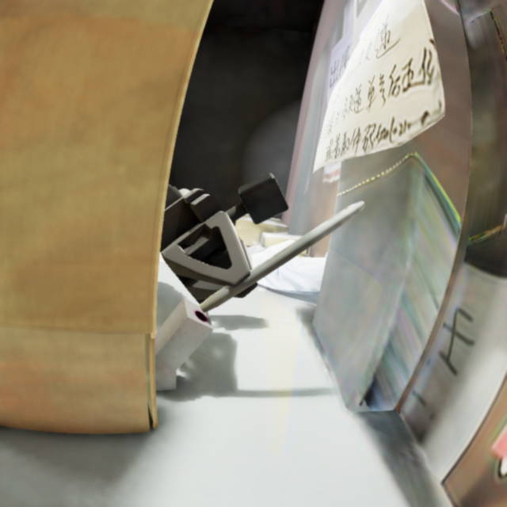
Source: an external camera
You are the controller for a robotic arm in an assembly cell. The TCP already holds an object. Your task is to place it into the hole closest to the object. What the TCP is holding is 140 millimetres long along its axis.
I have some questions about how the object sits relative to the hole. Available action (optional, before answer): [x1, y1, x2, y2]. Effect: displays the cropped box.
[180, 270, 280, 370]
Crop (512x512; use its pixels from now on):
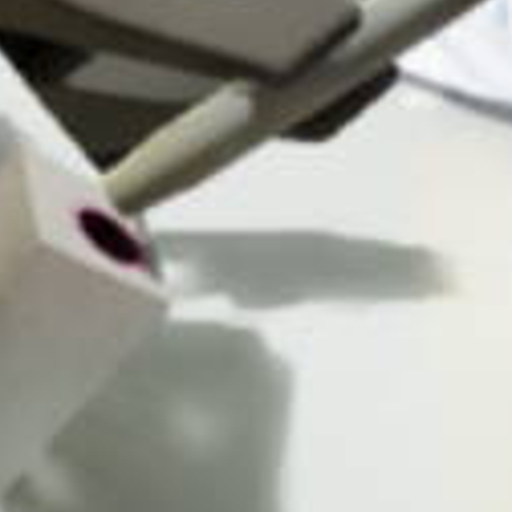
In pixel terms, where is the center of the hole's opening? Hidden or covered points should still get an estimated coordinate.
[109, 236]
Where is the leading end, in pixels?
[114, 198]
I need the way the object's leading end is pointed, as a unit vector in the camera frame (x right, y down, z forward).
[-0.84, 0.54, -0.08]
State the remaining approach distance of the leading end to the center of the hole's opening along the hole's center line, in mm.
4 mm
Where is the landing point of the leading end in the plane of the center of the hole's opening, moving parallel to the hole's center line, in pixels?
[96, 219]
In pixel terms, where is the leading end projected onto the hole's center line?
[127, 215]
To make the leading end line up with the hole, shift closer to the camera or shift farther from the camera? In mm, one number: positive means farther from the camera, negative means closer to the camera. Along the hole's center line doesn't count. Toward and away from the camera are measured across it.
-1
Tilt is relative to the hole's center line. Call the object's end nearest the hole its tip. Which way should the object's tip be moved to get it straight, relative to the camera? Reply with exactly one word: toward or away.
away
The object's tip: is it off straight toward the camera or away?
Toward, by 11°.
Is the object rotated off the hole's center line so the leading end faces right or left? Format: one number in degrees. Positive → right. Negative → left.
-17
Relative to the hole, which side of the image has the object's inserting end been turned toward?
Left
